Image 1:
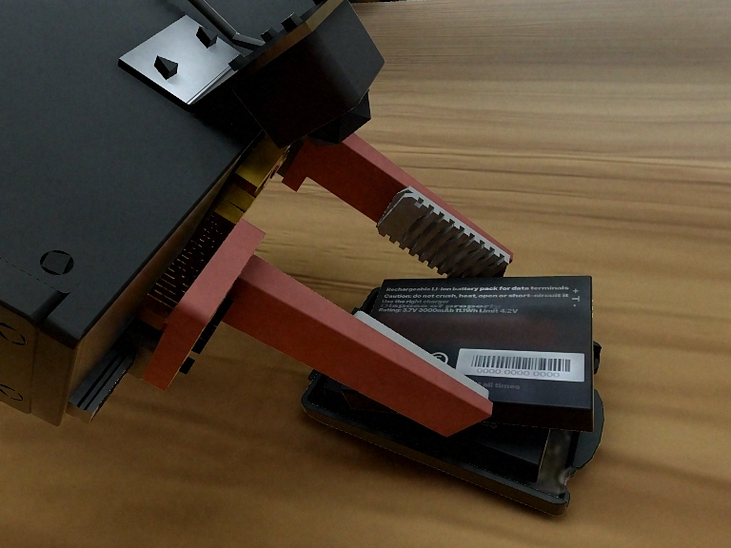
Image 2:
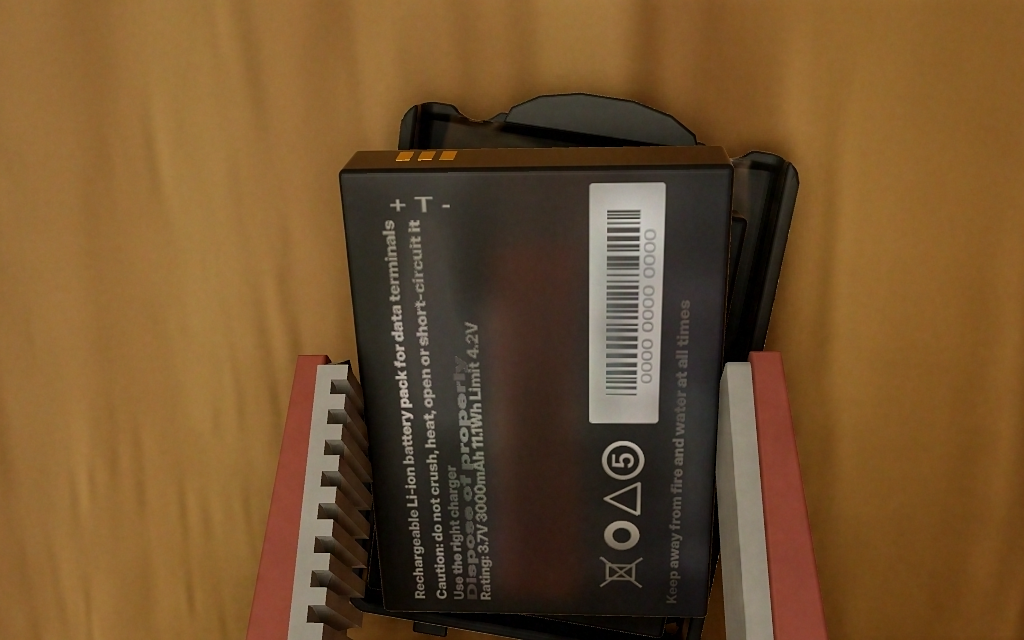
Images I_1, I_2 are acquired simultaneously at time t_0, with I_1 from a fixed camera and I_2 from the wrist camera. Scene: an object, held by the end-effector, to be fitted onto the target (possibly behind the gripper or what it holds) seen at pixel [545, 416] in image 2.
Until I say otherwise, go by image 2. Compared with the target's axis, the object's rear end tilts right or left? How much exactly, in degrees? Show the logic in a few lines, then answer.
Leading end at [542, 380]
10 mm back along its center line: [539, 414]
If it were straight, that would be at [538, 402]
The difference has a component of 2.6 px right
At about 7.37 px/mm, that's 2.6 / 7.37 = 0.4 mm
Its rear end leans asin(0.4 / 10) = 2° that way, so its leading end points left
Answer: Right, 2°

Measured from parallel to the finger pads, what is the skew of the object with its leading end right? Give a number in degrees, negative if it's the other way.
0

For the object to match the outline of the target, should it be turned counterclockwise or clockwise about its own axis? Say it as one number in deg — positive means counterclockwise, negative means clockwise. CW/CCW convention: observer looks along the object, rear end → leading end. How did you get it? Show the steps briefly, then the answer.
Across its leading end, its midline runs from [376, 379] to [711, 380]
Matched to the target, that would run from [376, 355] to [708, 404]
So it's rolled about 9° counterclockwise
Answer: -9

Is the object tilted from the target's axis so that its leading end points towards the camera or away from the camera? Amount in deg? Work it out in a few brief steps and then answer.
If it were straight, the object would be seen about 18° from end-on
It's seen about 28° from end-on
Its rear end leans 28 - 18 = 10° away from the camera, so its leading end points towards the camera
Answer: Towards, 10°

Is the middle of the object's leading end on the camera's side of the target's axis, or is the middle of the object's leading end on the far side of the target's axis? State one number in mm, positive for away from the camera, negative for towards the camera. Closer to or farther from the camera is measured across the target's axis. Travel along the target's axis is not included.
-7.7

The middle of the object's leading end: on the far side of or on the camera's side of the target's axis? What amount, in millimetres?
Camera's side, 7.7 mm
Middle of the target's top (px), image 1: [448, 362]
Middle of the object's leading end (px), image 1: [473, 353]
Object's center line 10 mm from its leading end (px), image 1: [467, 332]
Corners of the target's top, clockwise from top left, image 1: [384, 287], [575, 336], [540, 468], [320, 388]
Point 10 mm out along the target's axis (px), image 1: [448, 342]
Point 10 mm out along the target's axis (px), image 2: [542, 439]
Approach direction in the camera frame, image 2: [0.08, -0.24, 0.97]
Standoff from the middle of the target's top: 6.4 mm
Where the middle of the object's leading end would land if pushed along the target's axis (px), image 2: [544, 367]
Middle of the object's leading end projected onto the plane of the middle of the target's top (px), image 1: [472, 365]
